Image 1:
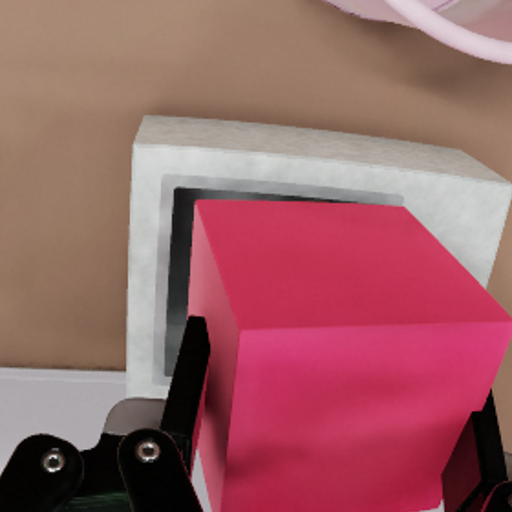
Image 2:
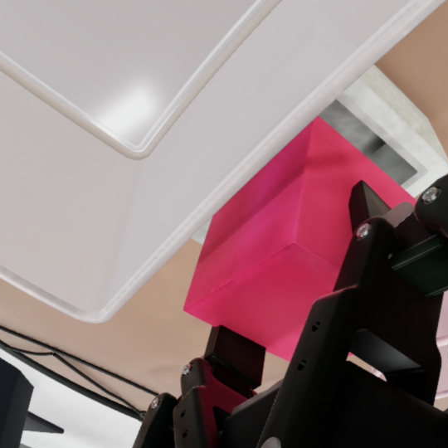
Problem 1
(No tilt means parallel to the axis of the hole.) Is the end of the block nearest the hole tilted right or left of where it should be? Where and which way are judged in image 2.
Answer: right
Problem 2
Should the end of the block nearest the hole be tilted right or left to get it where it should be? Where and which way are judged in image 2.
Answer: left
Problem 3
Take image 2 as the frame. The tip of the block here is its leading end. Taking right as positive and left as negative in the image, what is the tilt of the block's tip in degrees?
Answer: 8°
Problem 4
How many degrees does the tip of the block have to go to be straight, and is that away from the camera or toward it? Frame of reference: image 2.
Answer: 2°, away from the camera
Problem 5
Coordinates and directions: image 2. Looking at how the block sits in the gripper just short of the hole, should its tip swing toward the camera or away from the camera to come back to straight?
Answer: Its tip should swing 2° away from the camera.
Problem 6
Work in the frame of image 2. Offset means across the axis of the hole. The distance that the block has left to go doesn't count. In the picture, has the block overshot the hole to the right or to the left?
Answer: It has overshot to the left.
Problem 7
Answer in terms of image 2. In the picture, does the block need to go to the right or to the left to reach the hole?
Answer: It needs to go to the right.
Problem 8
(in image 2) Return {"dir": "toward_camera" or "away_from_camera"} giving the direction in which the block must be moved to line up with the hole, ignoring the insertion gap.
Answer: {"dir": "toward_camera"}
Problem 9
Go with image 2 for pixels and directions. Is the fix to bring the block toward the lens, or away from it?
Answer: Toward the lens, 5.2 mm.
